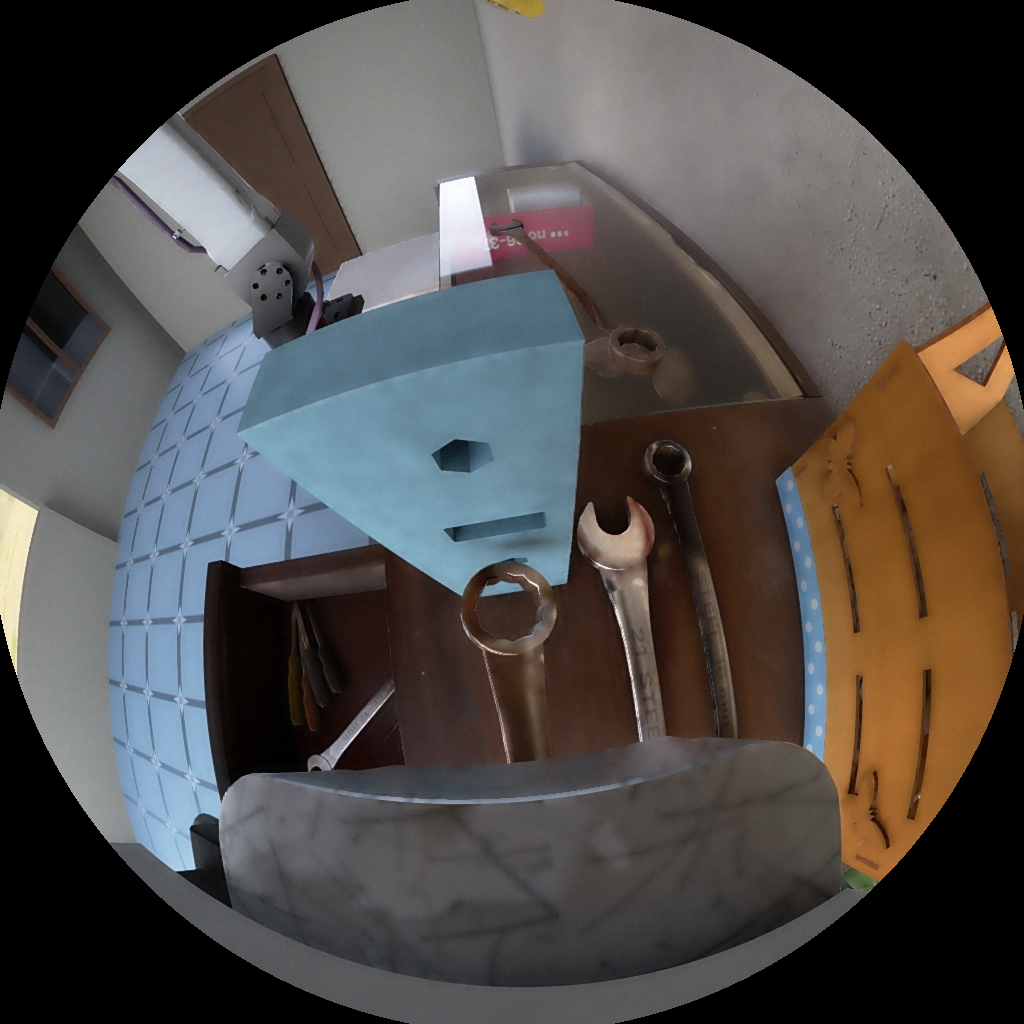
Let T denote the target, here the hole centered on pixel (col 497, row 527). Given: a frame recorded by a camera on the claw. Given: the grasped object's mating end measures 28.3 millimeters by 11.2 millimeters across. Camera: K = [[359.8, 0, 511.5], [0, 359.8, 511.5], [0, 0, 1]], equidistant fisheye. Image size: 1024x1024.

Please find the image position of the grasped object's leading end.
(501, 565)
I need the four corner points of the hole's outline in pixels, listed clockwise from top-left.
(442, 528), (546, 511), (547, 526), (454, 542)
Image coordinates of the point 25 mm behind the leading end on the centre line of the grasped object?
(511, 640)
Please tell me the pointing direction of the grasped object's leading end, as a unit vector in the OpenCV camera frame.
[-0.14, -0.91, 0.40]
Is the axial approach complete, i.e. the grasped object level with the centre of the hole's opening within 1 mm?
No
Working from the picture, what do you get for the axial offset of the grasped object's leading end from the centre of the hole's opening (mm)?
7.6
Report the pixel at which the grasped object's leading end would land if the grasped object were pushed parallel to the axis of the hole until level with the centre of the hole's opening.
(498, 543)
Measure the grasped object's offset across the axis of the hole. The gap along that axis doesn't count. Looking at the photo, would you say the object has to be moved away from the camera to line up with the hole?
No
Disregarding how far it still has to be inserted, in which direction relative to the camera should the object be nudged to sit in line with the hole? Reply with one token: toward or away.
toward
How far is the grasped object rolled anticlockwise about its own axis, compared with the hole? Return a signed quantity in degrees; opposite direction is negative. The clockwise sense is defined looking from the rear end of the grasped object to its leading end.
-15
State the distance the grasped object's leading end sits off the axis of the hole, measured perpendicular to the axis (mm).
14.7
